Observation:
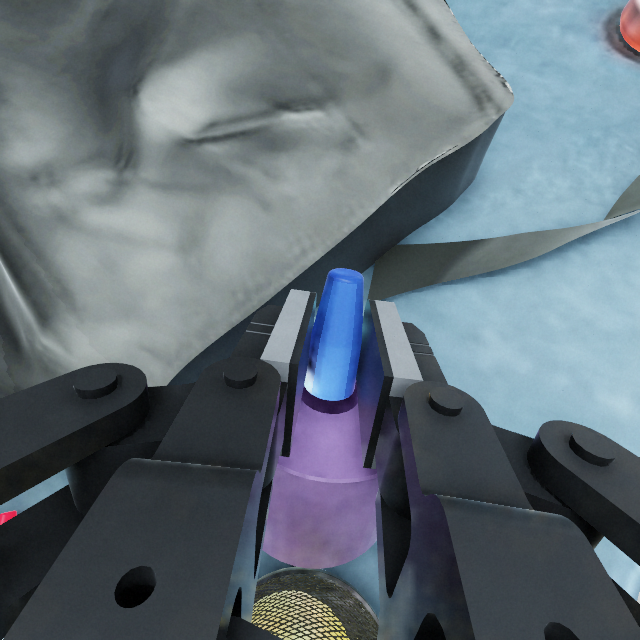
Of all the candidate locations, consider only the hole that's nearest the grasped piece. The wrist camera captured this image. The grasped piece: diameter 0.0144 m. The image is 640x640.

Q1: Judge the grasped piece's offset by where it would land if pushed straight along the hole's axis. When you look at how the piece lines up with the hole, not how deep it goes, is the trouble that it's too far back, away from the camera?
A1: No
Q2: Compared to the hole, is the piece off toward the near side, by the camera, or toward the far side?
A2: Toward the near side, 2.6 mm.
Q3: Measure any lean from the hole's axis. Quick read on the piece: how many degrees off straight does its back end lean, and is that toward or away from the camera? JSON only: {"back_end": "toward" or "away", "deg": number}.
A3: {"back_end": "away", "deg": 8}
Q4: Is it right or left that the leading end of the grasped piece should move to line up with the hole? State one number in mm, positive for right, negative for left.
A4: 0.2
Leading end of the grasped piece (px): (329, 385)
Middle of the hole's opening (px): (329, 389)
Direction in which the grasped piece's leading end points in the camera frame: [-0.12, 0.90, 0.41]
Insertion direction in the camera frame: [-0.12, 0.83, 0.54]
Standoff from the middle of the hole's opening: 4.0 mm
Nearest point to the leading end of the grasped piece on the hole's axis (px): (330, 379)
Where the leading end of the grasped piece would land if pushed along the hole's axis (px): (327, 395)
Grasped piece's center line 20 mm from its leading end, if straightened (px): (339, 328)
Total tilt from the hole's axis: 8°
